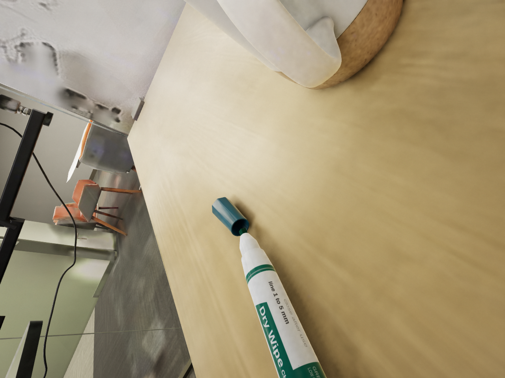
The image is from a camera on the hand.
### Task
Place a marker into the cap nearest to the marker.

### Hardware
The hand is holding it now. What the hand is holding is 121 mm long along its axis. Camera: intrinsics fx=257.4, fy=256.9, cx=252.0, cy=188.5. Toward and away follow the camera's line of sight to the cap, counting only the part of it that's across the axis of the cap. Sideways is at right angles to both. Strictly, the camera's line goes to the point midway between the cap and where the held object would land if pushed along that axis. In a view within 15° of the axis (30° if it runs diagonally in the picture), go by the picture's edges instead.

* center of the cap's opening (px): (240, 227)
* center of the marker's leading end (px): (242, 228)
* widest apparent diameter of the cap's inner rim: 19 px
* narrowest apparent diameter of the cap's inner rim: 14 px
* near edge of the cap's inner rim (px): (235, 222)
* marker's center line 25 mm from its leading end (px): (254, 257)
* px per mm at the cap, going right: 1.4
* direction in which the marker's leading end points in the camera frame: [-0.32, -0.59, 0.74]
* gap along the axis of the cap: 5 mm
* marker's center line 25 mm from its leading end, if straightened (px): (261, 248)
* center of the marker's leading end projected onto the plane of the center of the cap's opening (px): (239, 224)
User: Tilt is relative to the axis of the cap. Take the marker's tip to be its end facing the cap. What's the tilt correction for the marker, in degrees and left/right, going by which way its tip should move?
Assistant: 15° left
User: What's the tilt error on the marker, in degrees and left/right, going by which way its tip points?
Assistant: 15° right
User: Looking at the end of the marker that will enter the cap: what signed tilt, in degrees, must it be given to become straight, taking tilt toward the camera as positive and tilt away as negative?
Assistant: -5°
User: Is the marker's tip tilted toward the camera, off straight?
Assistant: Yes.
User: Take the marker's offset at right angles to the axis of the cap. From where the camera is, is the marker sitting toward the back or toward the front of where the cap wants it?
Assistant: front
